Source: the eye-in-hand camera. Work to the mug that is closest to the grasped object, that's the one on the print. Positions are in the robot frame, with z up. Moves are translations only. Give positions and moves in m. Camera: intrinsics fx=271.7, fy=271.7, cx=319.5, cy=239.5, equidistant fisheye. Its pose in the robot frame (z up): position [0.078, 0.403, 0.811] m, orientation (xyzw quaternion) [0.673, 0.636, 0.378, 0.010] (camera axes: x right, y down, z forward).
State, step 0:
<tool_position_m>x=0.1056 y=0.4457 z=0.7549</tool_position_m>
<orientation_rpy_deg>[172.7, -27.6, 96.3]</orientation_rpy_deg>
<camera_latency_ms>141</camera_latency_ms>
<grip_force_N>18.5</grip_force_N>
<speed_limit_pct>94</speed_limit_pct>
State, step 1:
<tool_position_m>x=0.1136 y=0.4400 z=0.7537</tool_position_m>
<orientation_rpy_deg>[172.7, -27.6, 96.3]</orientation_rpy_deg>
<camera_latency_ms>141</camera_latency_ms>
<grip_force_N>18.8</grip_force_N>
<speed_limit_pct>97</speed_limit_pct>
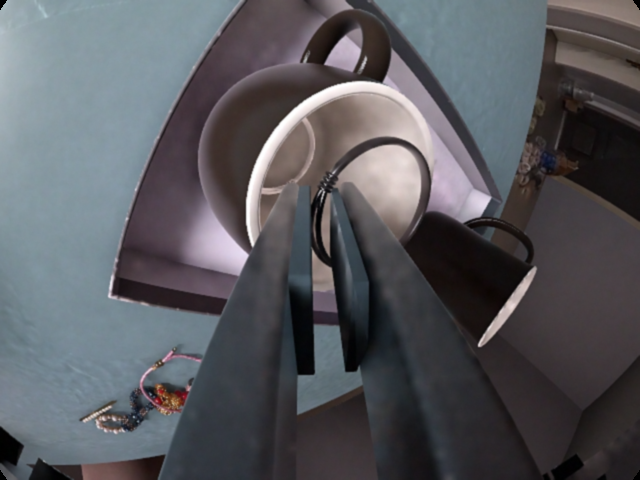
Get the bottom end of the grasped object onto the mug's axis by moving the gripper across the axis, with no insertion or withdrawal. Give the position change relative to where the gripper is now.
x=-0.0020 y=-0.0025 z=0.0000

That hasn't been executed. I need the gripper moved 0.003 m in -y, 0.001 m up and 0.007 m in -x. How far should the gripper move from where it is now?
x=-0.0070 y=-0.0030 z=0.0010

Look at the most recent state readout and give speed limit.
97%
